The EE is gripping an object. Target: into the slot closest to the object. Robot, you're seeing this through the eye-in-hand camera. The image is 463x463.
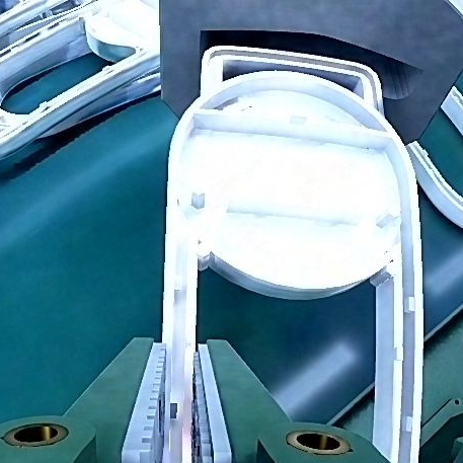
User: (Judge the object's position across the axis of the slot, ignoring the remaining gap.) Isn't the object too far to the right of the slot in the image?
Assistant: No

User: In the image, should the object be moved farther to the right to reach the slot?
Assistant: Yes

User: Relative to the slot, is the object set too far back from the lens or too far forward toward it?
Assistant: Too far forward toward the lens, 3 mm.

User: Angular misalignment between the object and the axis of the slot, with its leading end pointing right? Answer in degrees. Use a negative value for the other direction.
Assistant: 1

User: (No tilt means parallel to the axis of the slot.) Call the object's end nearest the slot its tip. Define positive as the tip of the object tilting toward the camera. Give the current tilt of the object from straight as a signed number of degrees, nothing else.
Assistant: 12

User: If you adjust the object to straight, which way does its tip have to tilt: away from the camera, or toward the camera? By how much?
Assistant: Away from the camera, 12 degrees
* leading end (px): (289, 62)
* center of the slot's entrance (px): (312, 58)
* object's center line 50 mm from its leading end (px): (295, 211)
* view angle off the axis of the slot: 38 degrees
